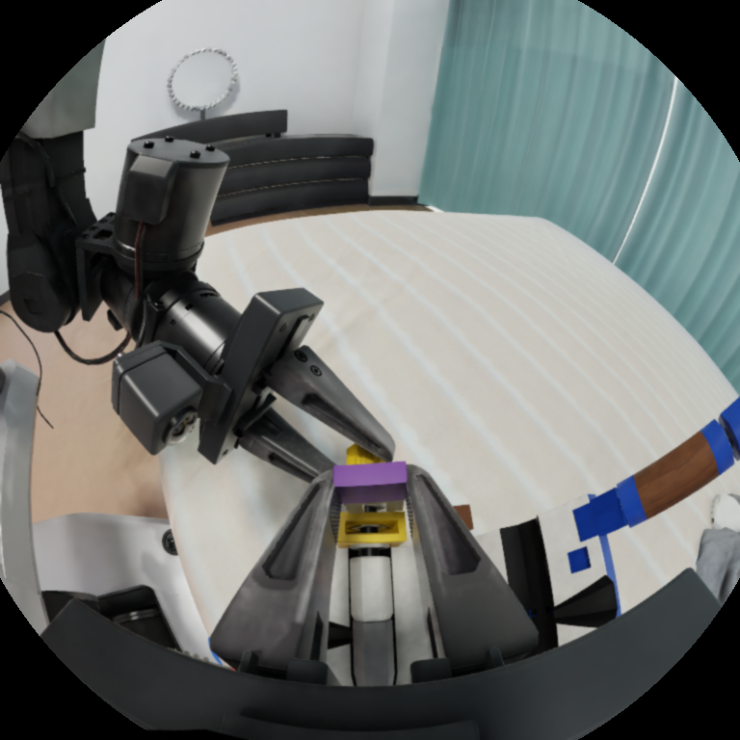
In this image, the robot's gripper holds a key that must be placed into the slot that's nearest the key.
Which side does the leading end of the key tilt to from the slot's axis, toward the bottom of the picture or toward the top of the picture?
down
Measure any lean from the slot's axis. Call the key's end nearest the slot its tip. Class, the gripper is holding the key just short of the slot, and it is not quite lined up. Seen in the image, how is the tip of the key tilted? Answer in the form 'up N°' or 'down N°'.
down 2°
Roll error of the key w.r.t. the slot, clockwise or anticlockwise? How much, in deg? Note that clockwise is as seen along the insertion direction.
anticlockwise, 1 degree
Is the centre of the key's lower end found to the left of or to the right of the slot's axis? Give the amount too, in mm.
right, 0.8 mm
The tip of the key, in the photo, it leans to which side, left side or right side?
right
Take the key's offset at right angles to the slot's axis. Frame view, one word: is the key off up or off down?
up
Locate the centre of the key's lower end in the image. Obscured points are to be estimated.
(375, 510)
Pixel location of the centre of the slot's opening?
(372, 527)
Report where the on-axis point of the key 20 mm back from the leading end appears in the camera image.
(373, 496)
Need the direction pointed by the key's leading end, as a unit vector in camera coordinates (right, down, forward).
[0.06, 0.69, 0.72]
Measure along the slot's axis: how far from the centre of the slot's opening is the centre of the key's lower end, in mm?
Unclear when looking along the axis: about 3 to 18 mm. A side view would help.
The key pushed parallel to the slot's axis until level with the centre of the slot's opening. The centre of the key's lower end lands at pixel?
(373, 514)
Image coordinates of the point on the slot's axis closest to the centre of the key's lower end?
(374, 524)
